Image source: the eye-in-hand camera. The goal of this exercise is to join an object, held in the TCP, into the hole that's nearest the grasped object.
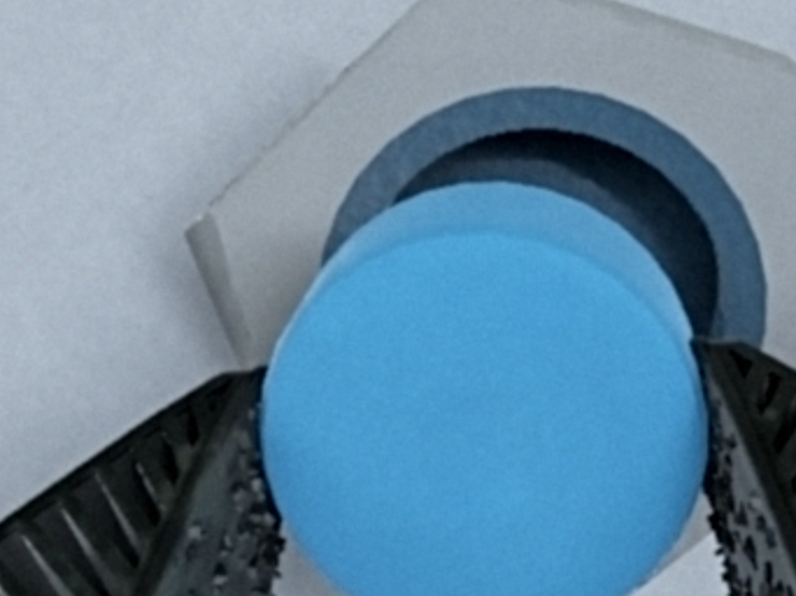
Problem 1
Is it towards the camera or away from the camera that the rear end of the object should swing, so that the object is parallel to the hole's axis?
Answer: away

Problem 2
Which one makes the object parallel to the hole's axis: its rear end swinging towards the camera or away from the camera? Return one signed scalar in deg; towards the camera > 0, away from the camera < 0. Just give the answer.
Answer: -4

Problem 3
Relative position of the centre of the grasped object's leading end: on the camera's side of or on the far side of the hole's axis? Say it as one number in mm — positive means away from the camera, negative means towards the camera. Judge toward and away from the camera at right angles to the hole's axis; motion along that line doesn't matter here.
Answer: -3

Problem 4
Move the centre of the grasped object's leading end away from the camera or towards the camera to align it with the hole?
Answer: away

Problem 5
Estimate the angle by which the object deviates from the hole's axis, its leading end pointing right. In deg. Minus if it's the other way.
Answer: -1
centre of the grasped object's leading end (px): (492, 384)
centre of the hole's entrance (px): (540, 312)
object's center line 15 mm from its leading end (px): (480, 447)
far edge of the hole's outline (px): (507, 476)
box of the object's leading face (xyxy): [293, 183, 695, 567]
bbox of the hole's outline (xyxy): [358, 129, 726, 479]
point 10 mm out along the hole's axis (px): (535, 343)
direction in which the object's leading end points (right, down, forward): [0.03, -0.16, 0.99]
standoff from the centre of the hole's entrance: 29 mm
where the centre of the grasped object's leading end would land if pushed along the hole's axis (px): (516, 283)
